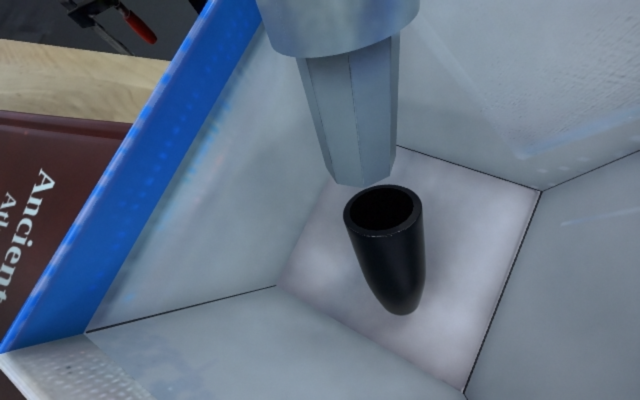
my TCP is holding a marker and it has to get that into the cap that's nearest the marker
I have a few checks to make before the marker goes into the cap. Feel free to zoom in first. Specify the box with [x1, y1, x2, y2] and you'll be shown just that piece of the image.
[210, 0, 540, 330]
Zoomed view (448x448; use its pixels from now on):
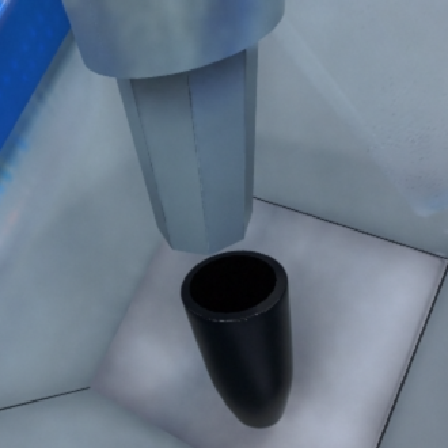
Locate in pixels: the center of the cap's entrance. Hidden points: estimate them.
(231, 281)
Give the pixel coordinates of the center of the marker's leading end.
(203, 219)
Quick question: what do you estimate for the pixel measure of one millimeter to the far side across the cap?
3.1
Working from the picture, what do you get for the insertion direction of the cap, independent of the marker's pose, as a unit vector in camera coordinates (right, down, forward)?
[0.30, 0.76, 0.58]
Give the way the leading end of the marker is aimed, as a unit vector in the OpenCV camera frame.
[0.22, 0.59, 0.78]
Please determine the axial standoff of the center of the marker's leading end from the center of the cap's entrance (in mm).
17.8
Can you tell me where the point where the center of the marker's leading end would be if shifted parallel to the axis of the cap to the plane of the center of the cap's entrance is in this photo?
(221, 292)
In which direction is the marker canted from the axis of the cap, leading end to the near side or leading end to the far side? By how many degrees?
15° to the far side
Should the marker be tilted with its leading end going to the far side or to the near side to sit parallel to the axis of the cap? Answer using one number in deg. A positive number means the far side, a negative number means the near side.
-15
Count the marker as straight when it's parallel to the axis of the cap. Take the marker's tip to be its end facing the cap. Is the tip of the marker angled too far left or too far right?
Too far left
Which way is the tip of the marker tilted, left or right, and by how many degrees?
Left, 5 degrees
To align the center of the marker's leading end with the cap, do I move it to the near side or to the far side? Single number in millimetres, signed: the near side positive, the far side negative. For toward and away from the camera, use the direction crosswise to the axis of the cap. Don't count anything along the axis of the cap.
-2.8
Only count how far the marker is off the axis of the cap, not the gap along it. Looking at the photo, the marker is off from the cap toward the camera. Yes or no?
Yes
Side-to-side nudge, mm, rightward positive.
2.4 mm
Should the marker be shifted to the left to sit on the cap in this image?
No
